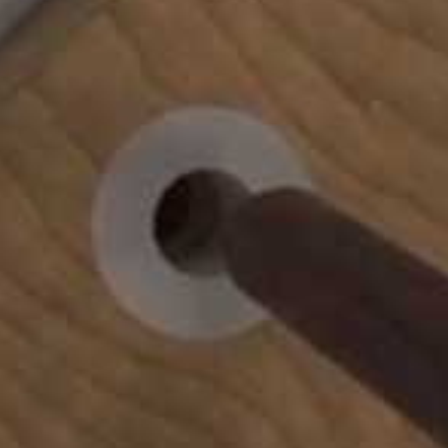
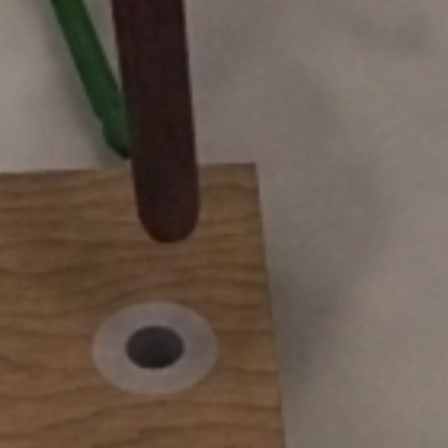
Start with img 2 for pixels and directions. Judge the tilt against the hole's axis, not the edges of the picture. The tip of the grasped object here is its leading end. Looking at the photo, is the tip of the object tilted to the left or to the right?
To the right.
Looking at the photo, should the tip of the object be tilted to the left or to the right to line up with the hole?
To the left.
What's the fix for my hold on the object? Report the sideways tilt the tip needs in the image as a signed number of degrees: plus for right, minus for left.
-4°
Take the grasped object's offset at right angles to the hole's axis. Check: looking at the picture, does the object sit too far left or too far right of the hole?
Too far right
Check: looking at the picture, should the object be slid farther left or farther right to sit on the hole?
Farther left
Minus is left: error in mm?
4 mm
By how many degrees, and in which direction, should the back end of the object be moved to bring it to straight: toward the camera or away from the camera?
4°, toward the camera
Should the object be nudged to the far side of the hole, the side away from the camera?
No
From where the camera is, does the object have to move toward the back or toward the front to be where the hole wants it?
front
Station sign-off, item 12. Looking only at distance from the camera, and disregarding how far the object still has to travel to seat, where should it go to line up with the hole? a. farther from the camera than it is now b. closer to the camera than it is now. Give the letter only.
b
